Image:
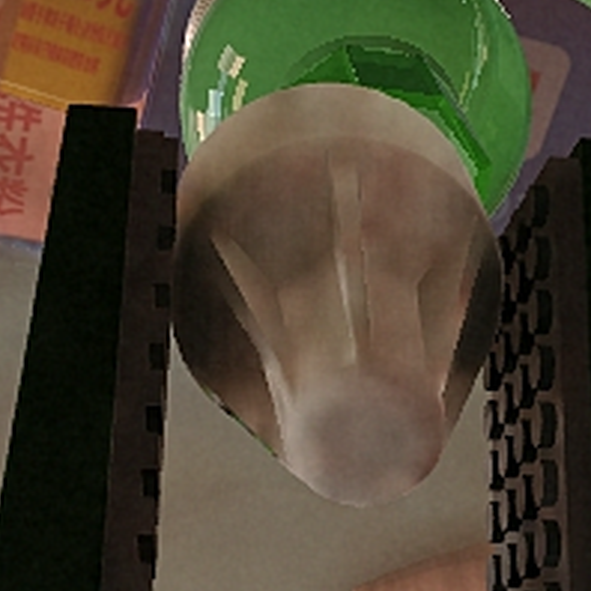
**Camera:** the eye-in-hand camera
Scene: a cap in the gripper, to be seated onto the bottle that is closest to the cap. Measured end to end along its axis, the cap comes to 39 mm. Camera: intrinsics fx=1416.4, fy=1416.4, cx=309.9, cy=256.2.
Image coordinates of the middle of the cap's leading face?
(324, 233)
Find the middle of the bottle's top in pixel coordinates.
(382, 191)
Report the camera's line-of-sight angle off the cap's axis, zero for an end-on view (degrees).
20 degrees
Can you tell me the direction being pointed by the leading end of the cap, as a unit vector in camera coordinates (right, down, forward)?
[-0.06, -0.35, 0.94]
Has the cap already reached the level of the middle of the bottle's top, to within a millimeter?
No
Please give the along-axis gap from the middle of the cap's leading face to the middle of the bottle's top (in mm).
12.8 mm
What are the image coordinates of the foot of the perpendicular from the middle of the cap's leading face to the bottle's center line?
(398, 239)
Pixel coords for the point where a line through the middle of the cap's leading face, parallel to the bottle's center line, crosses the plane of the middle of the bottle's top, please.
(315, 185)
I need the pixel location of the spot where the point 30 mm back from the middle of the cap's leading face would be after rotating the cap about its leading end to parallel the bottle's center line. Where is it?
(355, 390)
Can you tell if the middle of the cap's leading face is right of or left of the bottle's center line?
Left
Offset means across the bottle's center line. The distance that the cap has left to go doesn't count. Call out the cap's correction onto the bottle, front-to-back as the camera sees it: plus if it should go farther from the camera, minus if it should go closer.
+2.3 mm
